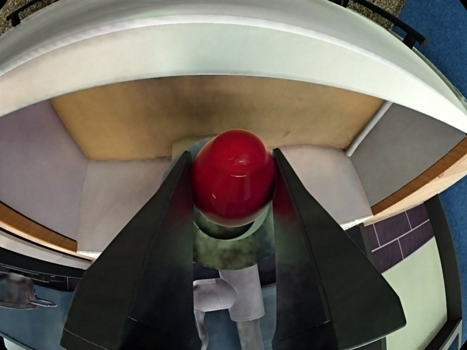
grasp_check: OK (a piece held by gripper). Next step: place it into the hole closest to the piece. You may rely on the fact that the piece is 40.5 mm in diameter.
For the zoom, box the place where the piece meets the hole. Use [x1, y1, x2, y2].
[140, 100, 310, 270]
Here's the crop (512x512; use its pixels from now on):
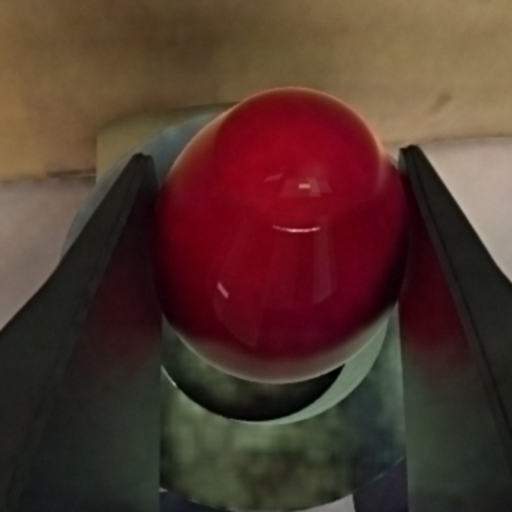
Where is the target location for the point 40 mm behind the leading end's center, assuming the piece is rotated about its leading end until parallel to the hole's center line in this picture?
(320, 177)
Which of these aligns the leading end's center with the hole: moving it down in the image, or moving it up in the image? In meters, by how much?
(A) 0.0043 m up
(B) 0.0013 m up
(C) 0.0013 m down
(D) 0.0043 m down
D
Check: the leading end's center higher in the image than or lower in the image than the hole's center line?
higher
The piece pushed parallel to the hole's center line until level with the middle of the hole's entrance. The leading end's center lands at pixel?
(271, 273)
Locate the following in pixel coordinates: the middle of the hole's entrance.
(267, 297)
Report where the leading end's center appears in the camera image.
(274, 267)
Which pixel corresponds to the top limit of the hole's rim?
(268, 179)
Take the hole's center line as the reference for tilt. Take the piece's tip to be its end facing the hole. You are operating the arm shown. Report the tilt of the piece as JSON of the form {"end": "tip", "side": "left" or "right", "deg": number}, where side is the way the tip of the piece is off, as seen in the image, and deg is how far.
{"end": "tip", "side": "right", "deg": 3.0}
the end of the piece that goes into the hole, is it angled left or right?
right
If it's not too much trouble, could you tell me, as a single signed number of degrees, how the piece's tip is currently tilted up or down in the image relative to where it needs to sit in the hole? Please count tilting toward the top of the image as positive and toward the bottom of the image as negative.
-5.8°
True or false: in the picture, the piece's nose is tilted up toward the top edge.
False
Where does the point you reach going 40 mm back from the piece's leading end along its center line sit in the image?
(300, 142)
